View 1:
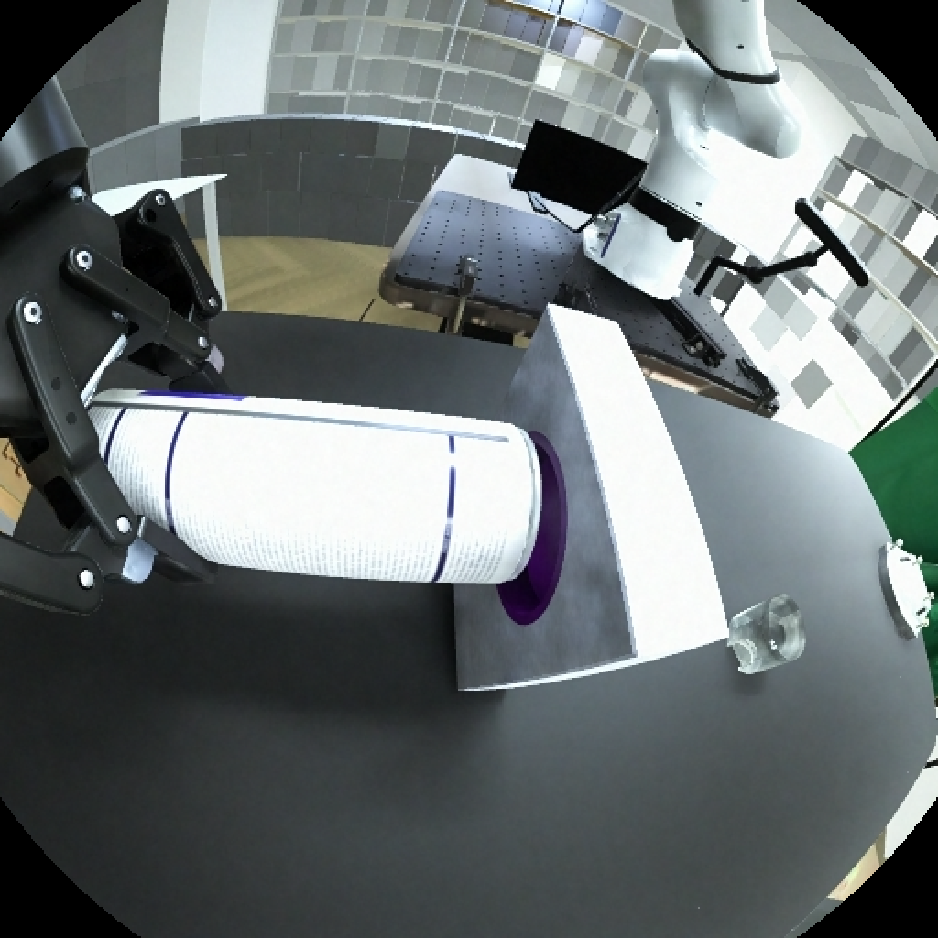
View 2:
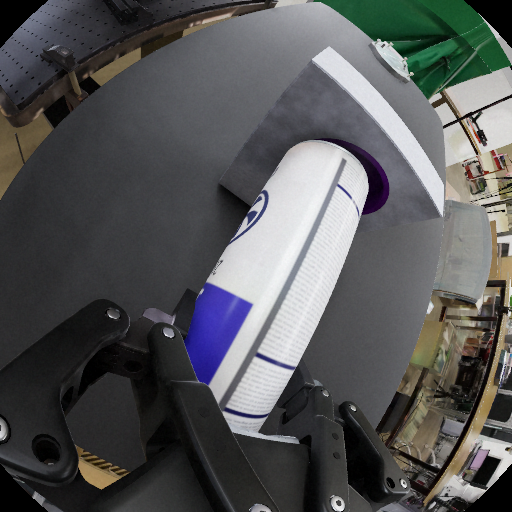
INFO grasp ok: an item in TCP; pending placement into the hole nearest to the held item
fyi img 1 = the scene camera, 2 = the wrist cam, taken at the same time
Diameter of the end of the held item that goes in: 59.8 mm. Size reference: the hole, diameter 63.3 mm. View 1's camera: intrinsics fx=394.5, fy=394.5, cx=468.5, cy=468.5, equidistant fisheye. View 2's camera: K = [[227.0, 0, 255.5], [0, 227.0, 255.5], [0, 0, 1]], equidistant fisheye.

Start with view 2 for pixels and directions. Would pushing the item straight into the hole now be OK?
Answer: No. Shift the item 10 mm right and 4 mm to the far side. Then push it straight in.
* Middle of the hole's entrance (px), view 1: (521, 527)
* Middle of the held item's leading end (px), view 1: (509, 503)
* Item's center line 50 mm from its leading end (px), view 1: (375, 493)
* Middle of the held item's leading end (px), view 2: (326, 174)
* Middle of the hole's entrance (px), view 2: (338, 181)
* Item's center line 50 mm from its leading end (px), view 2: (297, 234)
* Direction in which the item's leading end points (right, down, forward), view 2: [0.47, -0.84, 0.28]
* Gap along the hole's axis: 3 mm
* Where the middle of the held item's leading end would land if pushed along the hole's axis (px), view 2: (327, 171)
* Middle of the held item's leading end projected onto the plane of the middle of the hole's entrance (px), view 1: (517, 504)

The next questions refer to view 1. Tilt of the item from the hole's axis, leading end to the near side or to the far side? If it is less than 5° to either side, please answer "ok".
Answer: ok
